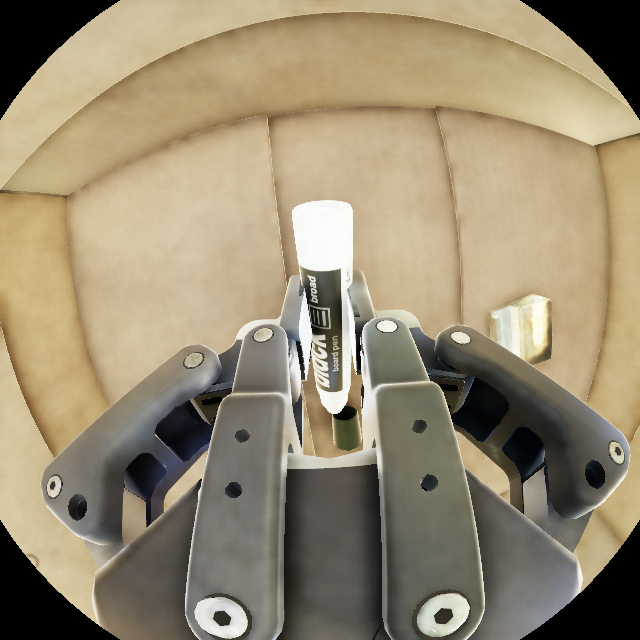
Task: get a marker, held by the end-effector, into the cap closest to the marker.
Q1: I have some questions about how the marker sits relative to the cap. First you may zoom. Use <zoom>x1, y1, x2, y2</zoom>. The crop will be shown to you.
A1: <zoom>260, 330, 400, 470</zoom>
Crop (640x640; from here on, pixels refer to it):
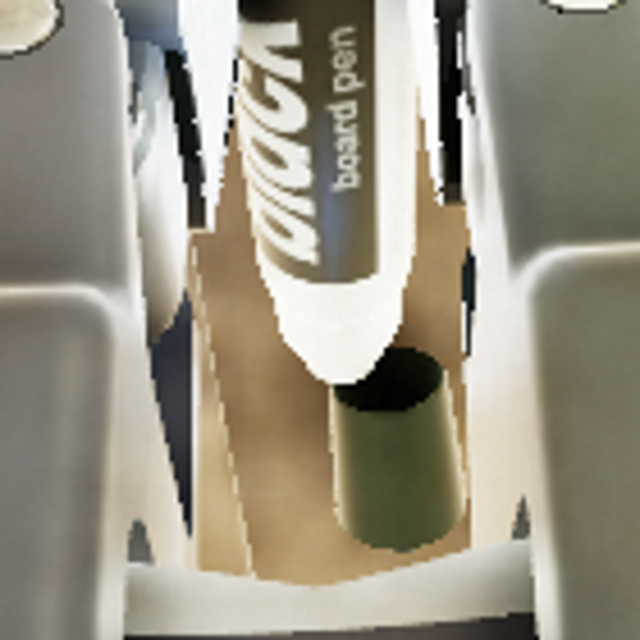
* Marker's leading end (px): (341, 356)
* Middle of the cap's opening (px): (387, 380)
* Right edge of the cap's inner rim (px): (443, 372)
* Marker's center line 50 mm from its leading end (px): (325, 80)
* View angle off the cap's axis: 54.7 deg
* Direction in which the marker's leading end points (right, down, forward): [0.07, 0.77, 0.63]
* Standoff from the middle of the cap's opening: 7 mm
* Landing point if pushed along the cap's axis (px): (347, 399)
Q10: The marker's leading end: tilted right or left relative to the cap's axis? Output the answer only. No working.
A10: Left
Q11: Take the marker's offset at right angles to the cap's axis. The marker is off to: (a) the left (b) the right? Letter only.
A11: a
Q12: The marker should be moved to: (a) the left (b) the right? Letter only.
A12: b
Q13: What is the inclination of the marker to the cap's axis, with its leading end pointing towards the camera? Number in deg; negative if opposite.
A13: -24.9
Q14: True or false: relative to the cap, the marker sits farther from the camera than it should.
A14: False
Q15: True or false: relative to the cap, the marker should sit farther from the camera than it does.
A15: True
